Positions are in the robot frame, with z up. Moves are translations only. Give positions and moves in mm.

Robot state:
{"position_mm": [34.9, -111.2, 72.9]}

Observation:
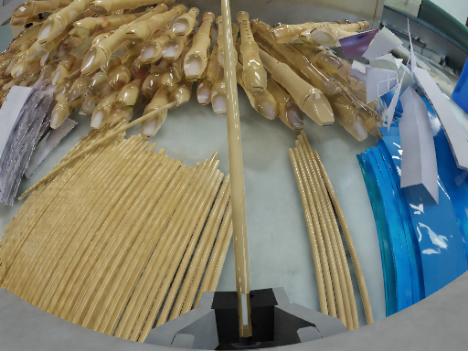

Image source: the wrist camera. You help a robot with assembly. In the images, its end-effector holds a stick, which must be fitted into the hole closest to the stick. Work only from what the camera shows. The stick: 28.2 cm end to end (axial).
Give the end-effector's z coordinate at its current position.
72.9
